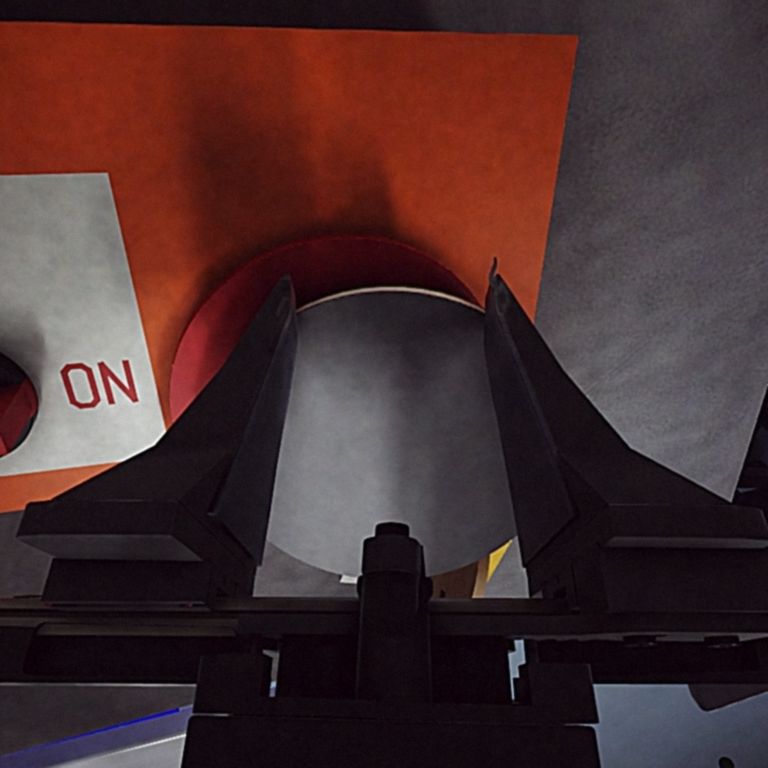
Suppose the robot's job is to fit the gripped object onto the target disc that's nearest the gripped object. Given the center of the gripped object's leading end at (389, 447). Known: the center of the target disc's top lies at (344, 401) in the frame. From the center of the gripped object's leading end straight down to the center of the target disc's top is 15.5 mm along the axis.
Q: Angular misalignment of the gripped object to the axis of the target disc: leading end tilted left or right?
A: right
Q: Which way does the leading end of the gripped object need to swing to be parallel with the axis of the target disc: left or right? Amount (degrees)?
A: 13° left
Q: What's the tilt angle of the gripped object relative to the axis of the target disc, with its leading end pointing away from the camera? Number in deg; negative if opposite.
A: 5
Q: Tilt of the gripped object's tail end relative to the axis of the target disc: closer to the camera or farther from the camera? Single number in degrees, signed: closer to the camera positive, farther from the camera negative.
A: 5
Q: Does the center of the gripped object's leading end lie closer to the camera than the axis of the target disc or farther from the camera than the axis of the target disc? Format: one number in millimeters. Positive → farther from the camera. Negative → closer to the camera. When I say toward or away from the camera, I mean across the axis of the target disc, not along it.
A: 12.9
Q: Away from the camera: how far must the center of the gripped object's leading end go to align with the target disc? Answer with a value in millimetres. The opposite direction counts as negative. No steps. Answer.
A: -12.9
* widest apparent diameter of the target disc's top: 332 px
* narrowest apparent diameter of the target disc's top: 282 px
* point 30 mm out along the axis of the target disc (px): (361, 454)
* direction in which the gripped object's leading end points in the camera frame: [0.00, -0.48, 0.87]
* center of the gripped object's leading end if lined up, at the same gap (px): (352, 427)
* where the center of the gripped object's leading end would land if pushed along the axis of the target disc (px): (379, 421)
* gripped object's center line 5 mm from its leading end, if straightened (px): (393, 456)
